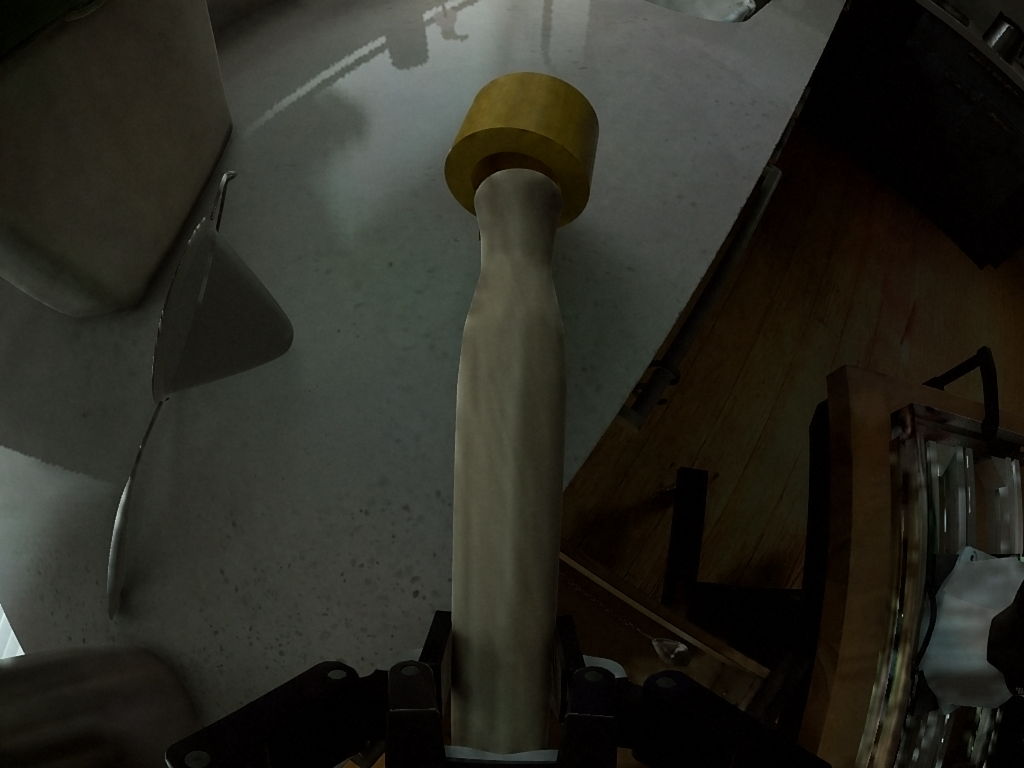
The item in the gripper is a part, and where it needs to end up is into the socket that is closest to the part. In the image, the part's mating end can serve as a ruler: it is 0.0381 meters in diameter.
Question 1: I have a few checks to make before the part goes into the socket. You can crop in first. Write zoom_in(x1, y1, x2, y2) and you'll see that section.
zoom_in(230, 60, 770, 600)
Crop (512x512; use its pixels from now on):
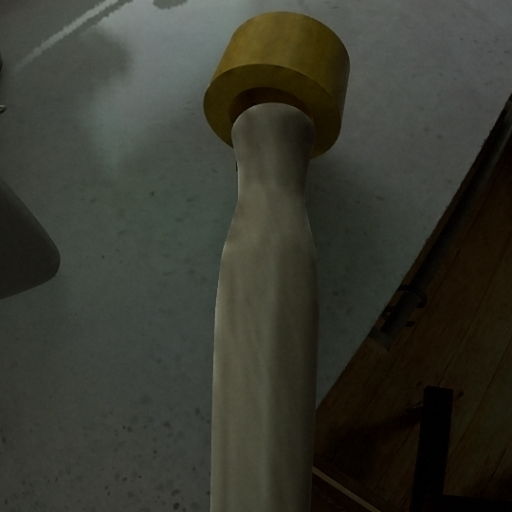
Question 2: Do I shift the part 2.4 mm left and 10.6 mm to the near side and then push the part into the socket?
Not yet. That move goes the wrong way. Tilt the part's back end 11° left and 3° to the near side, pivoting on its leading end. Move the part 2.4 mm left and 10.6 mm to the far side. Then guide it straight in.
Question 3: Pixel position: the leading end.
(274, 125)
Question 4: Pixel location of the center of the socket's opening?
(270, 119)
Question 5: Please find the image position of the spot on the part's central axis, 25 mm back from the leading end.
(272, 169)
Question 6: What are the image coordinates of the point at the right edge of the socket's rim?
(312, 131)
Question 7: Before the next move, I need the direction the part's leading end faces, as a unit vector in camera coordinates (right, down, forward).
[0.03, -0.96, 0.28]
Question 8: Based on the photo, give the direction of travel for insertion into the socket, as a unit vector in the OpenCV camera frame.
[0.21, -0.91, 0.35]
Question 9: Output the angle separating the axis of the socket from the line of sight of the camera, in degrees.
46
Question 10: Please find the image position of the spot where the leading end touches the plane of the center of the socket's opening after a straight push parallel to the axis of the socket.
(279, 106)
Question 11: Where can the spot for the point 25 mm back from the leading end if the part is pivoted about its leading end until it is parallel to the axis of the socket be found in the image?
(262, 165)
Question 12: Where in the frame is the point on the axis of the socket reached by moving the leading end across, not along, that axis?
(264, 138)
